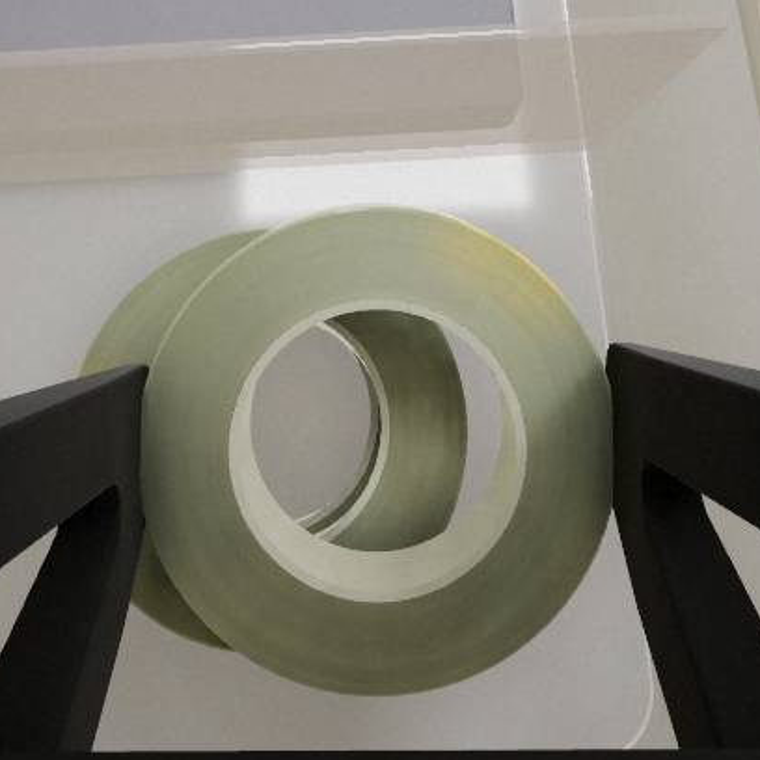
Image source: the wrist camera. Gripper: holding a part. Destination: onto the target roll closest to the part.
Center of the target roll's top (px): x=265, y=425
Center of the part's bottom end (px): x=376, y=423
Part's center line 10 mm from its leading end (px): x=377, y=448
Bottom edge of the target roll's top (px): x=257, y=656
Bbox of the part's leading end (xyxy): [156, 202, 595, 648]
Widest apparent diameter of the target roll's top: 429 px
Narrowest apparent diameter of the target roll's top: 401 px
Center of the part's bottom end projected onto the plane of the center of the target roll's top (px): x=377, y=424
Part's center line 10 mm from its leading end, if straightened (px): x=375, y=421
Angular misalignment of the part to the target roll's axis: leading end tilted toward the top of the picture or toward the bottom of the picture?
Up
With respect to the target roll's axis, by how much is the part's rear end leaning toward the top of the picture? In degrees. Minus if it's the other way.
-16
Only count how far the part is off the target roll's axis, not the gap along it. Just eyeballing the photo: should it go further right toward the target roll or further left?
It should go further left.
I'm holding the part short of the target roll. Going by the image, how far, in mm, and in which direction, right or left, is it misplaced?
14.4 mm, right
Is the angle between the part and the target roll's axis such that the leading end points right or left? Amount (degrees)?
Left, 2 degrees
